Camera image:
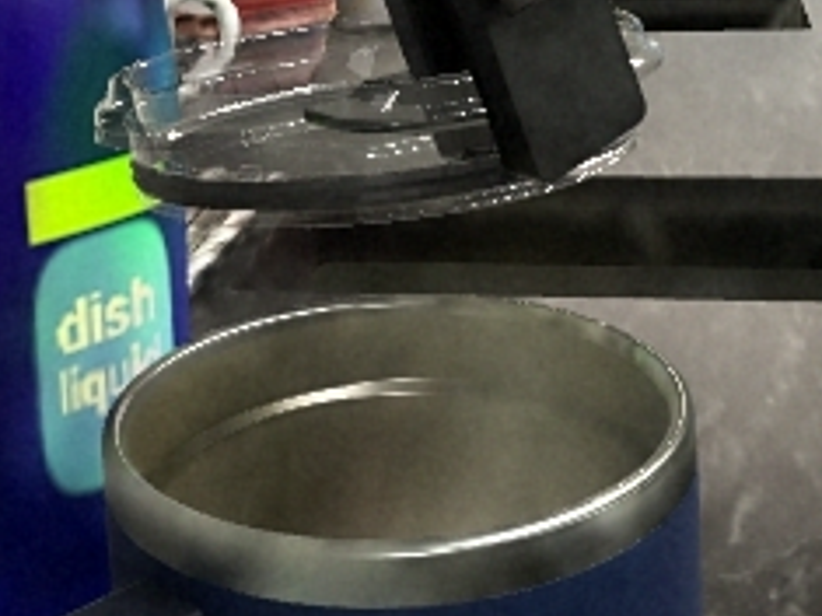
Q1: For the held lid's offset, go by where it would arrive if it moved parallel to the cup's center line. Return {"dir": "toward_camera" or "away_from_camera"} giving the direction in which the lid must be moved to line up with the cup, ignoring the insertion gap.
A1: {"dir": "toward_camera"}
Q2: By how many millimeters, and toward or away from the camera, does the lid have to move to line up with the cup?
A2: 17.4 mm toward the camera.
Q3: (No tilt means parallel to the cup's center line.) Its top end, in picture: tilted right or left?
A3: left
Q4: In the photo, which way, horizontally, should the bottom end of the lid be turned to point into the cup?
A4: Left
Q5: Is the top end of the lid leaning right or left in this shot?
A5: Left.
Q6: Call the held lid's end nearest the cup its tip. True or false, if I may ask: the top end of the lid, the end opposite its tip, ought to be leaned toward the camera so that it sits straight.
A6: True
